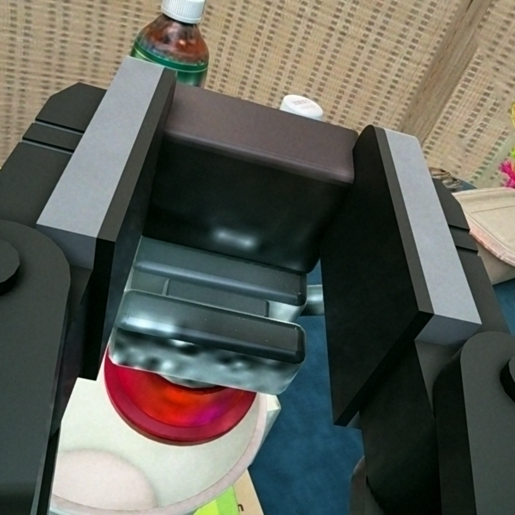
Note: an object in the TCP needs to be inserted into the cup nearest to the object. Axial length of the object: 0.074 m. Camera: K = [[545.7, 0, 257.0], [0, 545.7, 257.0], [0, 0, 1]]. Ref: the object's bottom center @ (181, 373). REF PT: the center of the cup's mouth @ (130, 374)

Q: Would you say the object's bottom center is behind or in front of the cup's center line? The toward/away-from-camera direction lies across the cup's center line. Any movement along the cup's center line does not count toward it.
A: In front
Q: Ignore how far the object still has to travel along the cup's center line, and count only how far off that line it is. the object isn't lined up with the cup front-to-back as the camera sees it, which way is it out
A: forward, toward the camera
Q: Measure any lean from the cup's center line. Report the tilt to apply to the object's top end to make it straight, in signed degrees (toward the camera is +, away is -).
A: -12.1°
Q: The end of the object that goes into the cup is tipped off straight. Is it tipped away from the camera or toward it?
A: away
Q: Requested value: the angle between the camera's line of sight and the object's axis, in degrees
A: 27.3°
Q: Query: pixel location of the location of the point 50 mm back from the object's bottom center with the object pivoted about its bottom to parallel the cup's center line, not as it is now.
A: (241, 212)
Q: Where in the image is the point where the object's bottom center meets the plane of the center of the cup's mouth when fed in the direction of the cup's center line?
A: (175, 391)
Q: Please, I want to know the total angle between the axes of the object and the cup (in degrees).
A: 12.2°
